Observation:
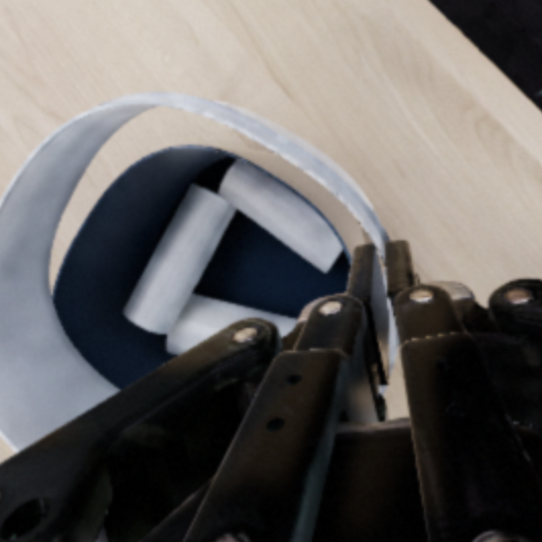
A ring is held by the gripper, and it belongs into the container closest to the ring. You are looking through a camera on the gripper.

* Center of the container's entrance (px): [197, 307]
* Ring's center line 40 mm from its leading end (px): [167, 327]
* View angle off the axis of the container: 28°
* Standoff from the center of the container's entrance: 24.4 mm
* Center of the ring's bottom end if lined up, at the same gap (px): [172, 327]
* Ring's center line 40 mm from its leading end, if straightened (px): [161, 304]
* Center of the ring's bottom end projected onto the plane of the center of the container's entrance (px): [231, 259]
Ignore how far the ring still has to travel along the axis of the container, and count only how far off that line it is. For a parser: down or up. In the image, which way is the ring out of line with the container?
up
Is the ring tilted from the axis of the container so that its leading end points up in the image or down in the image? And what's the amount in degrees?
Up, 10°
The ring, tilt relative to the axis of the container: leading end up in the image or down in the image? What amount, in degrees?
Up, 10°
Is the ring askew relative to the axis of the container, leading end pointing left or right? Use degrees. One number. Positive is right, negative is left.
-3
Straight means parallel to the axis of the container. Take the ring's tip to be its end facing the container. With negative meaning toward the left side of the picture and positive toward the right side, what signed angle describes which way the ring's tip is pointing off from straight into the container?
-3°
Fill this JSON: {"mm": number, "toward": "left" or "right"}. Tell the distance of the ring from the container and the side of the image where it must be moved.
{"mm": 15.0, "toward": "left"}
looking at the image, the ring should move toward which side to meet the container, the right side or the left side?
the left side
